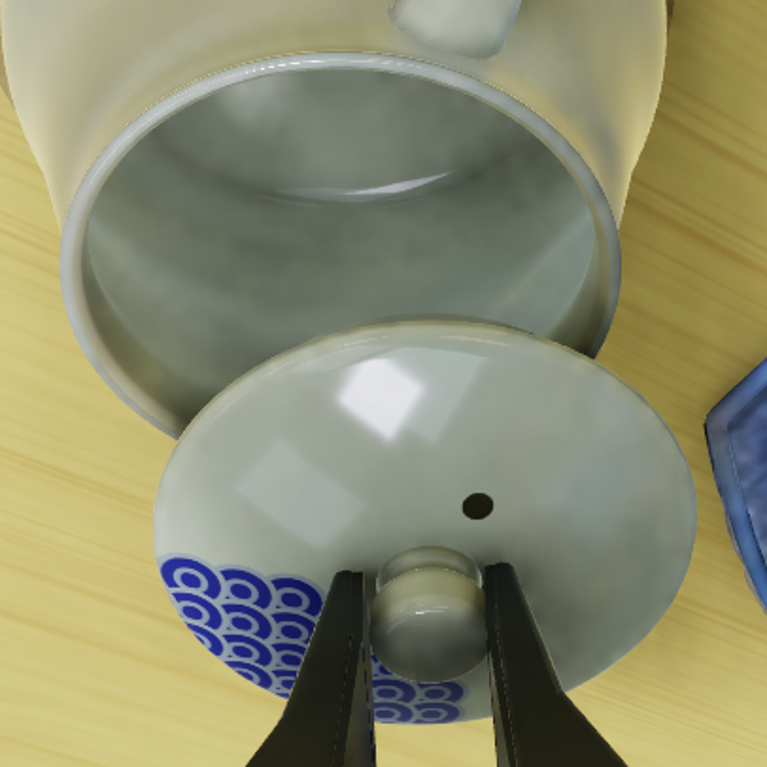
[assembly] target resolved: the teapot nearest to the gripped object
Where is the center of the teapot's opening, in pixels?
(344, 292)
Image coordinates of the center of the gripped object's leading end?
(424, 480)
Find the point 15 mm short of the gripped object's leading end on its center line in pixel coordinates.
(428, 565)
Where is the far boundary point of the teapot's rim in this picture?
(355, 472)
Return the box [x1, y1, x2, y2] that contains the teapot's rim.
[78, 75, 604, 470]
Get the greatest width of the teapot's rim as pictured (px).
526
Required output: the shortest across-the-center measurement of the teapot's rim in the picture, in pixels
395
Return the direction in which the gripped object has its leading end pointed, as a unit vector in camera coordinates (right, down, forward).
[-0.06, -0.66, 0.75]
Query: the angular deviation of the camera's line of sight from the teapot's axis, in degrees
41
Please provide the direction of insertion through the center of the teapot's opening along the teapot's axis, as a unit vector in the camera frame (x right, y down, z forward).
[-0.07, -0.74, 0.67]
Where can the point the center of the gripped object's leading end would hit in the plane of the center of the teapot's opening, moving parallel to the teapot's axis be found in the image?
(423, 458)
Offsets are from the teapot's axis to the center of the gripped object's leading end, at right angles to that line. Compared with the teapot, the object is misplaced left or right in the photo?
Right
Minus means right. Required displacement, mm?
8.4 mm
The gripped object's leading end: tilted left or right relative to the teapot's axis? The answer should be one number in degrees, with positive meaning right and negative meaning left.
1
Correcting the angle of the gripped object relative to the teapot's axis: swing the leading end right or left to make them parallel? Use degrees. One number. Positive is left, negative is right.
1
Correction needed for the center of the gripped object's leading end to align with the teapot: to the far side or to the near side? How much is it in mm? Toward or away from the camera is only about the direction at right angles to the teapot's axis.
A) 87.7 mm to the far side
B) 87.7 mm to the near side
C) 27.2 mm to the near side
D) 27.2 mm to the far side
C
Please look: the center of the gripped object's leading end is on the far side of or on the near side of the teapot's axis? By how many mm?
27.2 mm to the far side
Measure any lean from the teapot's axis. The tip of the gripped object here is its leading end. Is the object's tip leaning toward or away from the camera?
It's leaning away from the camera.
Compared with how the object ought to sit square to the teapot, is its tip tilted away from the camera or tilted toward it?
Away from the camera
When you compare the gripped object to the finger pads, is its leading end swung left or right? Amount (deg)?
0°
